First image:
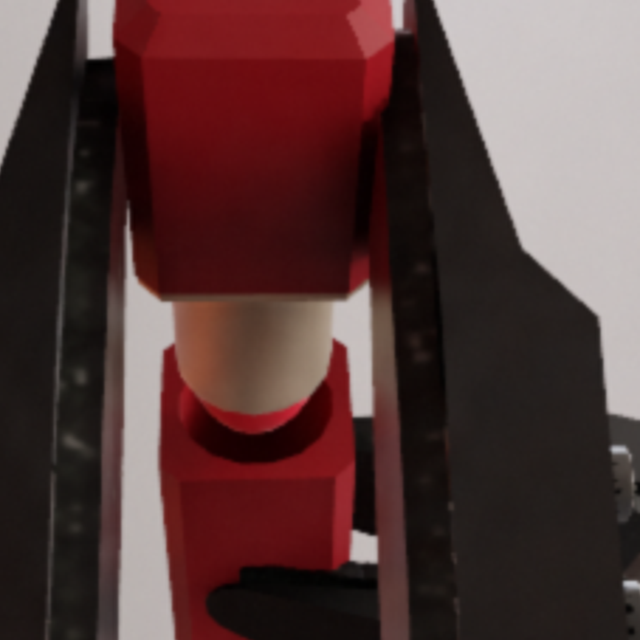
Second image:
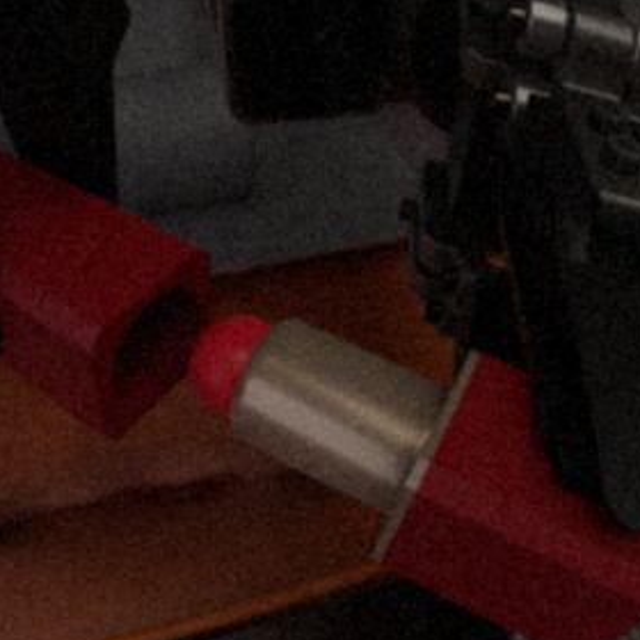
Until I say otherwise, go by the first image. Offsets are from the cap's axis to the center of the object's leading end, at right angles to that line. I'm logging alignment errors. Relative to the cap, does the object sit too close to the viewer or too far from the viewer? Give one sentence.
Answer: It sits too close to the viewer.
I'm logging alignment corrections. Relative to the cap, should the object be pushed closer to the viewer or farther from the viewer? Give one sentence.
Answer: It should be pushed farther from the viewer.
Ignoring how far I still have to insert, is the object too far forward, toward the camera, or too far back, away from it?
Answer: It's too far forward.
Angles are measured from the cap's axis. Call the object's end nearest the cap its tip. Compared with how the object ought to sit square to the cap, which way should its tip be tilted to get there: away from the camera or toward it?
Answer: Toward it
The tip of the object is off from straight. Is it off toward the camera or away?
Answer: away
